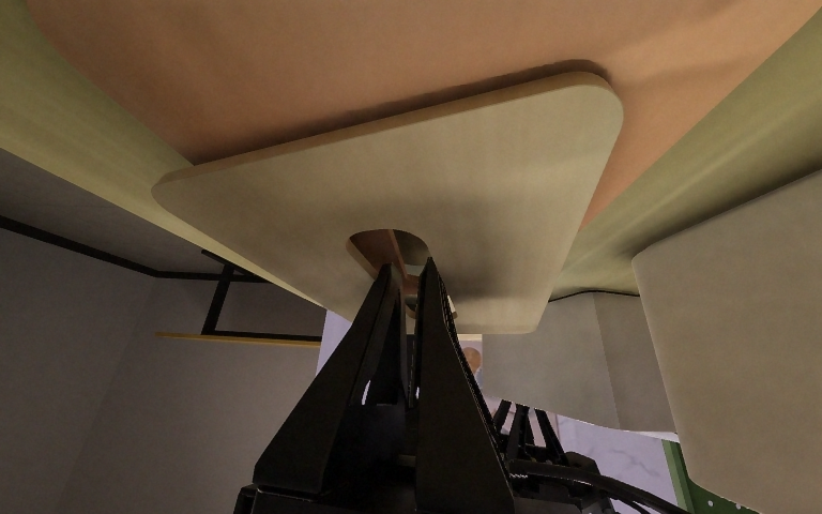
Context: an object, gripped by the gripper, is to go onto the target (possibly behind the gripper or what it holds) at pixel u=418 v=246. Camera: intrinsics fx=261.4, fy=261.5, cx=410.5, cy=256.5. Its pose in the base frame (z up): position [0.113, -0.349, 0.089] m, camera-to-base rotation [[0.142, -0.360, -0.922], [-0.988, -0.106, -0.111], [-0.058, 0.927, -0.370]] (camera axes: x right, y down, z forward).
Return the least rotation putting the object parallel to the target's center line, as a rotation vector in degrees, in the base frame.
[2, -8, 0]
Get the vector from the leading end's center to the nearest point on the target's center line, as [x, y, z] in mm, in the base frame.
[12.1, 1.7, 0.0]
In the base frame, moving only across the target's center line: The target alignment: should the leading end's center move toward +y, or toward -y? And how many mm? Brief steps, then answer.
Move to the right ≈ 0.1 mm, along [0.15, -0.99, 0.00]
Move away from the viewer ≈ -12.2 mm, along [-0.99, -0.15, 0.00]
y: 0.1 × -0.99 + -12.2 × -0.15 = 1.7 mm
Answer: +y, 1.7 mm
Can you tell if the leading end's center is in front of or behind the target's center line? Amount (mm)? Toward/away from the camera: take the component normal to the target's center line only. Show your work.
Leading end at (416, 282), target at (418, 246)
Gap along the axis ≈ 12.6 mm
Pushed straight on, it lands at (417, 256)
Its miss has a component of 10.5 px away from the viewer
Scale that way ≈ 0.86 px/mm
Offset = 10.5 / 0.86 = 12.2 mm
Answer: Behind, 12.2 mm
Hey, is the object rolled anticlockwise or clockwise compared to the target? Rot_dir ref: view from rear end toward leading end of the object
Anticlockwise
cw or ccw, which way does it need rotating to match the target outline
cw
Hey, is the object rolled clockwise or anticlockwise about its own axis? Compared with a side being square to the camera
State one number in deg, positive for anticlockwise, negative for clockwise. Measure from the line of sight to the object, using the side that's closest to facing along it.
+17
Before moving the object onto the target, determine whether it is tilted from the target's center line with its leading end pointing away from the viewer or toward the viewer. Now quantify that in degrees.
Away, 8°
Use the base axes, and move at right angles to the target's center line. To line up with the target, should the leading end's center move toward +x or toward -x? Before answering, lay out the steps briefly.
Move to the right ≈ 0.1 mm, along [0.15, -0.99, 0.00]
Move away from the viewer ≈ -12.2 mm, along [-0.99, -0.15, 0.00]
x: 0.1 × 0.15 + -12.2 × -0.99 = 12.1 mm
Answer: +x
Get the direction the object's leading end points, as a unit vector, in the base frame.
[-0.13, -0.03, -0.99]
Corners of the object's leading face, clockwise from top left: (142, 178), (634, 55), (532, 326), (371, 328)
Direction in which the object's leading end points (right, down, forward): [0.07, -0.87, 0.49]
